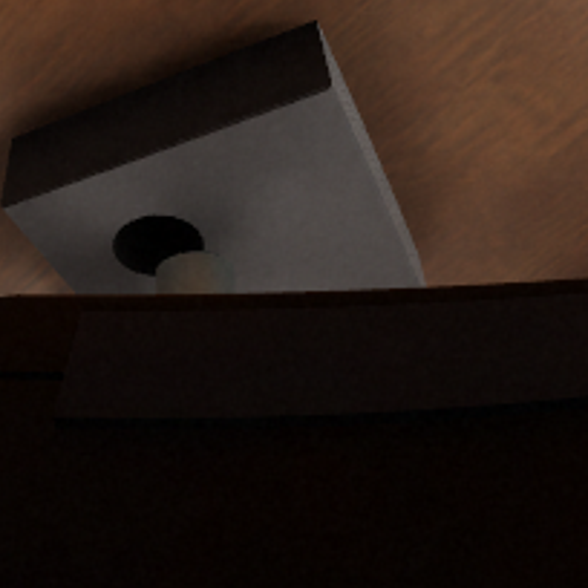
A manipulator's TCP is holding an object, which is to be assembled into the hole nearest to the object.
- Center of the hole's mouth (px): (158, 246)

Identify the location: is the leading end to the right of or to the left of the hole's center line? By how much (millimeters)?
5.9 mm right

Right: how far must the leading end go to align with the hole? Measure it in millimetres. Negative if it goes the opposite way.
-5.9
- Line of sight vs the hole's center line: 48.0°
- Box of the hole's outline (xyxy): [112, 215, 203, 275]
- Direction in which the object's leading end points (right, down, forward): [0.02, -0.78, 0.63]
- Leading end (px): (195, 269)
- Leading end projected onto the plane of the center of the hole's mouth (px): (194, 245)
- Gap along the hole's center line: 5.0 mm
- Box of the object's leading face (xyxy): [156, 249, 234, 287]

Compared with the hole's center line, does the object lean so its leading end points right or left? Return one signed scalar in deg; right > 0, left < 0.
0.3

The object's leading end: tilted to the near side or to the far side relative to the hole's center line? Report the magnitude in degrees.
11.0° to the near side

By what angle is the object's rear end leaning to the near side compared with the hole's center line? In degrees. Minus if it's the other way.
-11.0
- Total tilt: 11.0°
